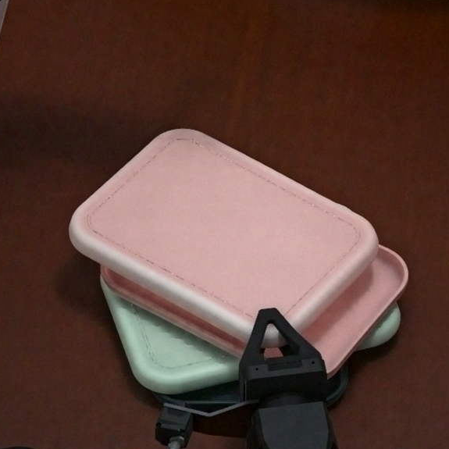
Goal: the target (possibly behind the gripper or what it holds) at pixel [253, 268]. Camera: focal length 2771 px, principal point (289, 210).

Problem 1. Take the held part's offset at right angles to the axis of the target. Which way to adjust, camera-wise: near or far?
Near.
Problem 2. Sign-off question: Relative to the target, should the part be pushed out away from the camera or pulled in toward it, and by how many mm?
In toward the camera, 17.5 mm
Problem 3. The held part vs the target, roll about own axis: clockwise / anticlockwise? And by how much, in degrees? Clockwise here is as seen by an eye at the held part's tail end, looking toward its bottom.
Clockwise, 3°
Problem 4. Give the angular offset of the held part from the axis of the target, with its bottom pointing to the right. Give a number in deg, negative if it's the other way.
1
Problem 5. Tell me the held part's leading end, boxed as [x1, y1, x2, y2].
[52, 125, 394, 363]
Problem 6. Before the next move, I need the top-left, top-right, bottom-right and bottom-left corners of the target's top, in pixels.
(196, 155), (424, 265), (315, 391), (82, 272)
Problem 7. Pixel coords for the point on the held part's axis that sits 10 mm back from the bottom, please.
(223, 231)
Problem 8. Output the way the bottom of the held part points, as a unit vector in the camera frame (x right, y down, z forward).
[0.00, 0.69, 0.72]
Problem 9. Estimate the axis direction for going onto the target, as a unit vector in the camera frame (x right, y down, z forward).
[-0.01, 0.69, 0.72]
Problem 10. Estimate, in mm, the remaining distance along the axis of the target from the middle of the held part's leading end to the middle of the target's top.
18.4 mm
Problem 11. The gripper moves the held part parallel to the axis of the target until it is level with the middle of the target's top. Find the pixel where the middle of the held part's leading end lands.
(223, 253)
